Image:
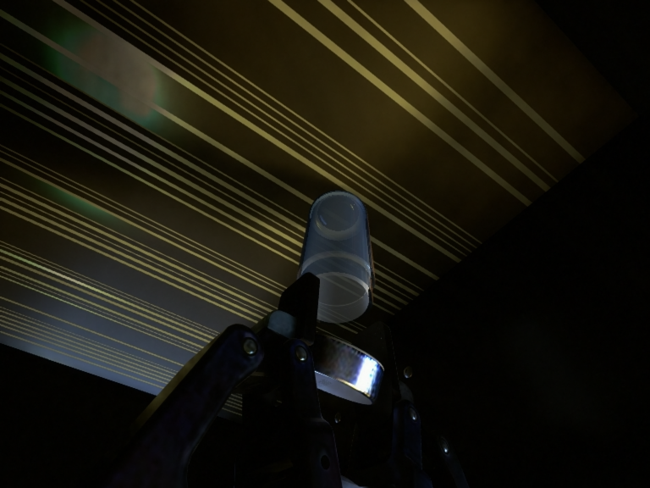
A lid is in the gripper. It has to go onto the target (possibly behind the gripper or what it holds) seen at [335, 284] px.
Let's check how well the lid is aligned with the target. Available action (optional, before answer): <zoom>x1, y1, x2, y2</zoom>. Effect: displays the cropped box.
<zoom>230, 170, 490, 430</zoom>
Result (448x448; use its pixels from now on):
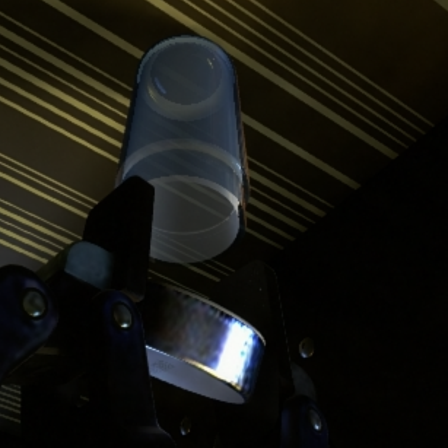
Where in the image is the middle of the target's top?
(181, 197)
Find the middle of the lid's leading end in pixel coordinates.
(179, 312)
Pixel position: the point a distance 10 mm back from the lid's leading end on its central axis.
(165, 352)
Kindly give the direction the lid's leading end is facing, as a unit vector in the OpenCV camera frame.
[0.36, -0.79, 0.50]
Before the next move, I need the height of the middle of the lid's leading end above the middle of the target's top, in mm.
42.2
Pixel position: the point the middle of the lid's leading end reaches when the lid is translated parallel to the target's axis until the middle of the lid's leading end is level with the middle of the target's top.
(183, 197)
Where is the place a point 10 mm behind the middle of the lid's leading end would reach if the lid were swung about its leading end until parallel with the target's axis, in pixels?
(178, 349)
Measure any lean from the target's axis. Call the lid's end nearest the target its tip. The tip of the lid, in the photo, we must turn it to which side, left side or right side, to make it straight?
left
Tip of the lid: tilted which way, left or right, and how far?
18° to the right
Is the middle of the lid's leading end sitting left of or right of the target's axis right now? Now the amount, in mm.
0.5 mm right
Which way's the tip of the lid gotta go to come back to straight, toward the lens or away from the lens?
Away
